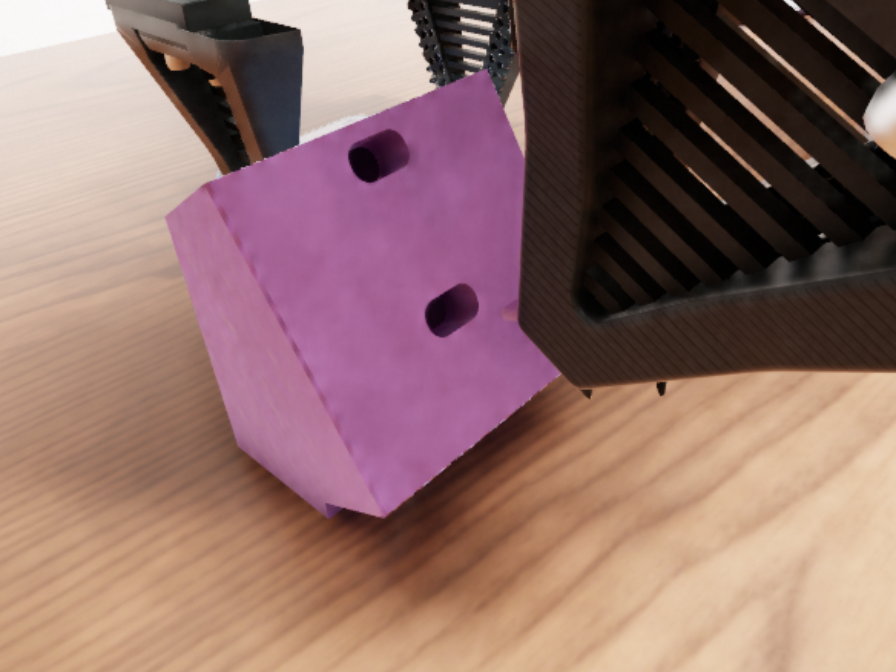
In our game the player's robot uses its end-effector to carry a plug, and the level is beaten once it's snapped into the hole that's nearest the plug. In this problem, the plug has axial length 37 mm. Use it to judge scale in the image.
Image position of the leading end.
(517, 304)

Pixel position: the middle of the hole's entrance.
(452, 310)

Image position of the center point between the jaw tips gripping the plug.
(589, 310)

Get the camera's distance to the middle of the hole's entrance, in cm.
13.4 cm

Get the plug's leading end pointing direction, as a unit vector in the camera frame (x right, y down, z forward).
[-0.66, -0.17, 0.73]

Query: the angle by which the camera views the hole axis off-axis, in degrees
37 degrees

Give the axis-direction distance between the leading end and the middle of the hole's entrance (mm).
15.2 mm

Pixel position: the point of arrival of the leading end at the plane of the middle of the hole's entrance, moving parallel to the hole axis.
(464, 313)

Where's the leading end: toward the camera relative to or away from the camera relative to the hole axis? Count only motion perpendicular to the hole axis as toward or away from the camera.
Away

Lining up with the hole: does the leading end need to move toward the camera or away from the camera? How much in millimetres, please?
Toward, 2.5 mm

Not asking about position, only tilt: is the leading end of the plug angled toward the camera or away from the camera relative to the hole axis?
Toward

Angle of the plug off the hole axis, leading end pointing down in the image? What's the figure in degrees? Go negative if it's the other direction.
-14
